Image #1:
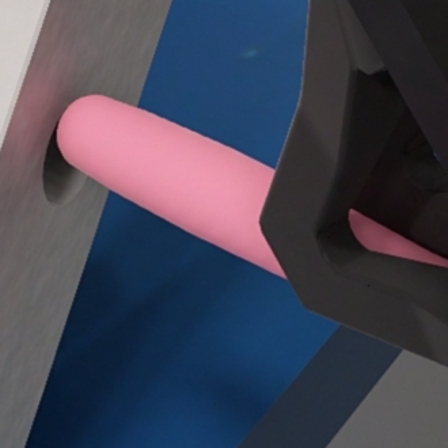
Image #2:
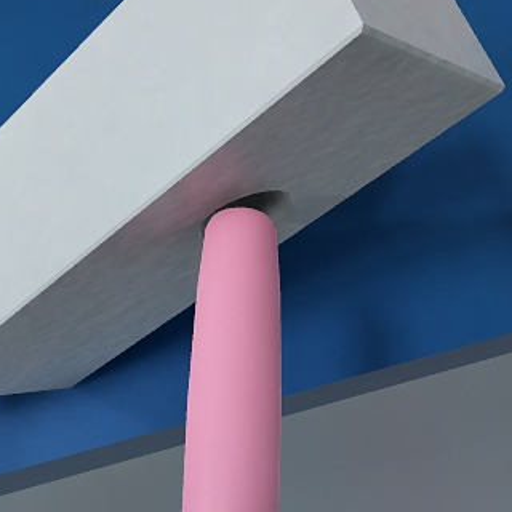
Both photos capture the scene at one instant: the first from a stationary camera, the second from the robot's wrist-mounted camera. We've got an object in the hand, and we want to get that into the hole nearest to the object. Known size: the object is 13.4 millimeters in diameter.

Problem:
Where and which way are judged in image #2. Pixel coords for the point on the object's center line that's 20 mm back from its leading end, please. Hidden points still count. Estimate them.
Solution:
[237, 338]
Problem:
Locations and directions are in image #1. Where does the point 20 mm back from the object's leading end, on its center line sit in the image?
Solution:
[167, 169]
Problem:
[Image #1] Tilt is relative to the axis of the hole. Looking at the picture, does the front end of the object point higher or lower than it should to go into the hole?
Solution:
higher
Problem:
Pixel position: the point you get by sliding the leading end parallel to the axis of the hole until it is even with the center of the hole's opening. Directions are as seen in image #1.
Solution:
[60, 121]
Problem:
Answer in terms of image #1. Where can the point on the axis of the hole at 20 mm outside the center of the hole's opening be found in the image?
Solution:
[183, 185]
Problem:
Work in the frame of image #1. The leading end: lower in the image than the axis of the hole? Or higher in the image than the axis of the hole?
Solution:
higher
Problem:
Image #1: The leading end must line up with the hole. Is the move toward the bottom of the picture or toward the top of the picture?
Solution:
down
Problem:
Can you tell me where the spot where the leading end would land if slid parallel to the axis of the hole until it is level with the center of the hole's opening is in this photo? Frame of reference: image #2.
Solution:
[233, 203]
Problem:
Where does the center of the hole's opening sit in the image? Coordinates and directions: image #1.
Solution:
[71, 152]
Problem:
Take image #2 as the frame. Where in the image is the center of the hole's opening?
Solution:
[246, 216]
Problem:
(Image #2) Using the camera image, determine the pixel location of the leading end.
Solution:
[241, 224]
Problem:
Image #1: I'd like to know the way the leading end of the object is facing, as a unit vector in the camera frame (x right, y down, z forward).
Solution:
[-0.60, -0.30, 0.74]
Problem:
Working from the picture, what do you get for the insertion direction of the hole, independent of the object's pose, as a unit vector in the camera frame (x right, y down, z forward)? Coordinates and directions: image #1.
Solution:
[-0.85, -0.25, 0.46]
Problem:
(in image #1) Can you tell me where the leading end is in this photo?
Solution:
[83, 128]
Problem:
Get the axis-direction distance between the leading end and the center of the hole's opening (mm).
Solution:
4
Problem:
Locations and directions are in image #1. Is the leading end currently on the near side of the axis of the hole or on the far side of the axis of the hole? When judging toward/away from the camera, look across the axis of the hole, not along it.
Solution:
near side
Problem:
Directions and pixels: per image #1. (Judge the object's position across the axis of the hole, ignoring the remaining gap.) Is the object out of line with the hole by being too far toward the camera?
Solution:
Yes
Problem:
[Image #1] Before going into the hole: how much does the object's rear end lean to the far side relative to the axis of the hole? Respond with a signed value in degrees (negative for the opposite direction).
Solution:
-21
